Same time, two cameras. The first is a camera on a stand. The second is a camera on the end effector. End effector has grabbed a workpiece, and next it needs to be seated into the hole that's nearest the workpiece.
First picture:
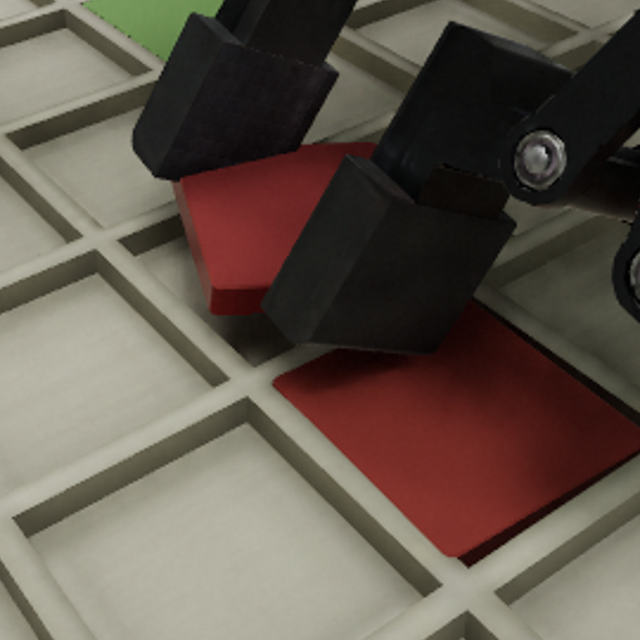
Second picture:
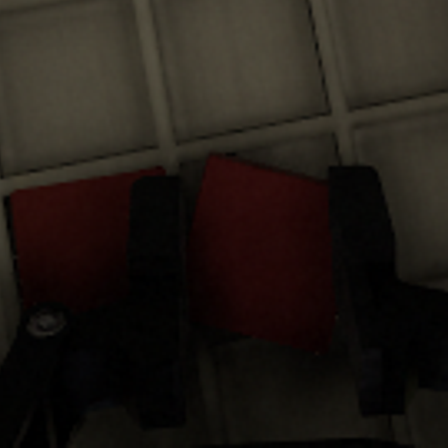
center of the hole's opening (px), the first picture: (274, 256)
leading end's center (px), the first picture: (298, 234)
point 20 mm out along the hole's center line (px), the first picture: (278, 107)
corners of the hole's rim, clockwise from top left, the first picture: (114, 239), (290, 166), (443, 273), (253, 369)
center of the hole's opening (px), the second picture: (272, 228)
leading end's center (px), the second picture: (266, 247)
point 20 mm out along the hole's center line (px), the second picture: (288, 258)
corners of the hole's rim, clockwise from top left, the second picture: (177, 162), (335, 130), (367, 295), (207, 328)
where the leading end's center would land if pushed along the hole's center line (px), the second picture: (263, 242)
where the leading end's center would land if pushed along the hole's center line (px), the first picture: (297, 257)
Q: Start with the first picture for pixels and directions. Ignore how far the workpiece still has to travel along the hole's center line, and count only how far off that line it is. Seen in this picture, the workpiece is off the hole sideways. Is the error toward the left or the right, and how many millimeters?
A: Toward the right, 2.7 mm
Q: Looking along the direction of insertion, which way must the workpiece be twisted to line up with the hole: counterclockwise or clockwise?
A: counterclockwise
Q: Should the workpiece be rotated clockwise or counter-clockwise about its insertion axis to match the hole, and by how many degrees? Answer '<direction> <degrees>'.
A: counter-clockwise 25
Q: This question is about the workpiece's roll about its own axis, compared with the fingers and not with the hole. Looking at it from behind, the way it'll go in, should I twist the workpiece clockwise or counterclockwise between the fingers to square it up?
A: counterclockwise
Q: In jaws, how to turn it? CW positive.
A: -17°
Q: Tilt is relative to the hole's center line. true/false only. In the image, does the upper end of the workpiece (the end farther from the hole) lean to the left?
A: false
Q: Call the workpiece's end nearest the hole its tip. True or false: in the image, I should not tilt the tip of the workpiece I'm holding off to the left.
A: True
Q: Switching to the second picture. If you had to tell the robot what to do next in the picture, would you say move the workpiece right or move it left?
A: I'd say move it right.
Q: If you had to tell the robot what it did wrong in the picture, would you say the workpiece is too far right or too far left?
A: I'd say it's too far left.
